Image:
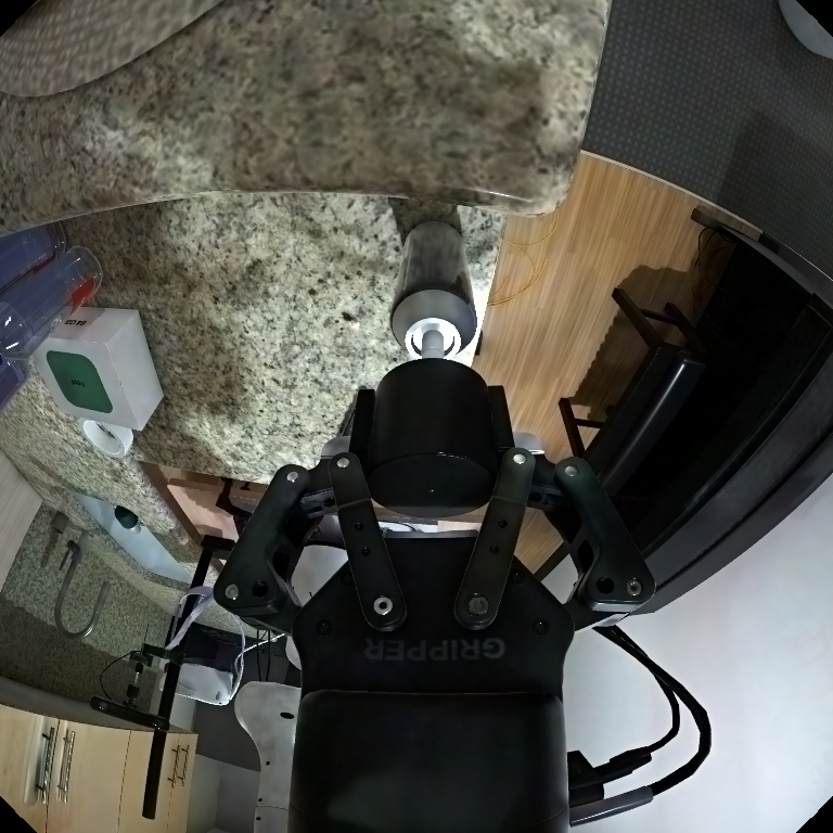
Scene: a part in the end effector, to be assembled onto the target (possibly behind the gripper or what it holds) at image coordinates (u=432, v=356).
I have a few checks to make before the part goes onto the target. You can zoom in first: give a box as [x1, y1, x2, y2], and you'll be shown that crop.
[320, 270, 520, 470]
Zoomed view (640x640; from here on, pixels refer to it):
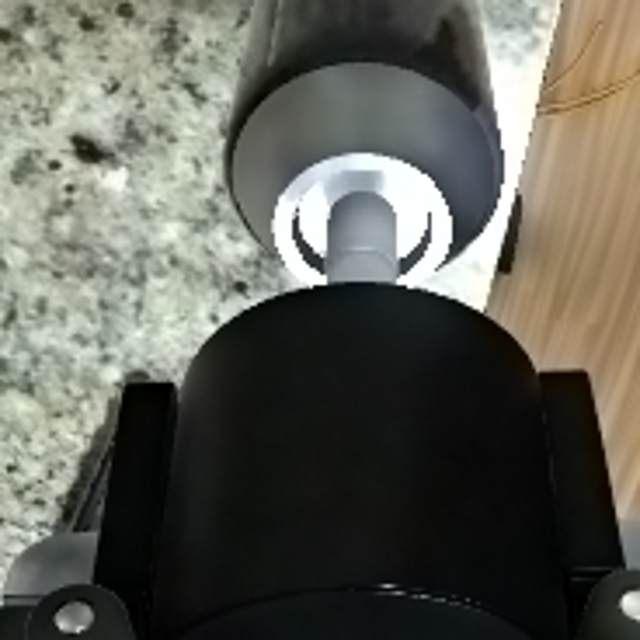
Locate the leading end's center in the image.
[362, 416]
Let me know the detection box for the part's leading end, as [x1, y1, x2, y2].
[180, 281, 544, 525]
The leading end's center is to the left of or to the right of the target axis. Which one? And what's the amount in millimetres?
right, 0.5 mm
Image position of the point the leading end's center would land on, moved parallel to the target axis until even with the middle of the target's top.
[364, 280]
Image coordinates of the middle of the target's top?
[361, 278]
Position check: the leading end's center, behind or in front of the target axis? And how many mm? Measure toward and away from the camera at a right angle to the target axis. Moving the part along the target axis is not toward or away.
behind, 0.5 mm
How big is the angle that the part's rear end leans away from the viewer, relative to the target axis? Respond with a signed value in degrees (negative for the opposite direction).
+6
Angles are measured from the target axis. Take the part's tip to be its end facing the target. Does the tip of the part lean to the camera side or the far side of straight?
It leans to the camera side, by 6°.
